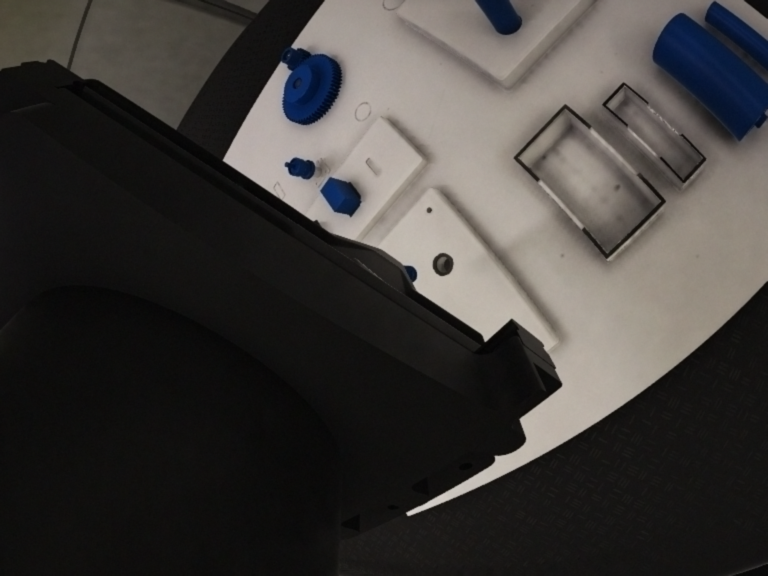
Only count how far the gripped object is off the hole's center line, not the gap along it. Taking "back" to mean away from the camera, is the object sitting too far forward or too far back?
too far forward

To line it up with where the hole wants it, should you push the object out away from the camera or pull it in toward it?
Push out

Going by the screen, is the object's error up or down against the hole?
The error is down on the screen.
